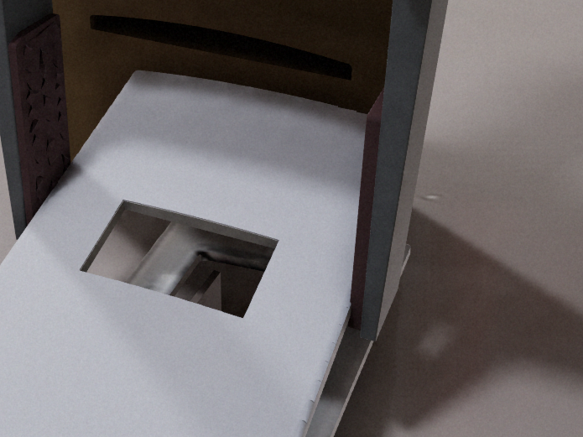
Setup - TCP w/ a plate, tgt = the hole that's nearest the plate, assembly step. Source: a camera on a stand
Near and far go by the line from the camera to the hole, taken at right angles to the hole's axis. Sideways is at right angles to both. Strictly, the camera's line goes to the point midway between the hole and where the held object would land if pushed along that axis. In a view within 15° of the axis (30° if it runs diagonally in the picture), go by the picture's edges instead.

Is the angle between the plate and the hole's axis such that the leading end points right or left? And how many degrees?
left, 6 degrees
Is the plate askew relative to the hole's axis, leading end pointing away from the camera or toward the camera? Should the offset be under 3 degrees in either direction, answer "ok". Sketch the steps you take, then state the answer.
Leading end at (268, 97)
50 mm back along its center line: (197, 231)
If it were straight, that would be at (193, 202)
The difference has a component of 23.4 px away from the camera
At about 3.09 px/mm, that's 23.4 / 3.09 = 7.6 mm
Its tail end leans asin(7.6 / 50) = 9° that way, so its leading end points toward the camera
Answer: toward
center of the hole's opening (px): (214, 41)
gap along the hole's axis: 16.2 mm
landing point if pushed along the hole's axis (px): (289, 69)
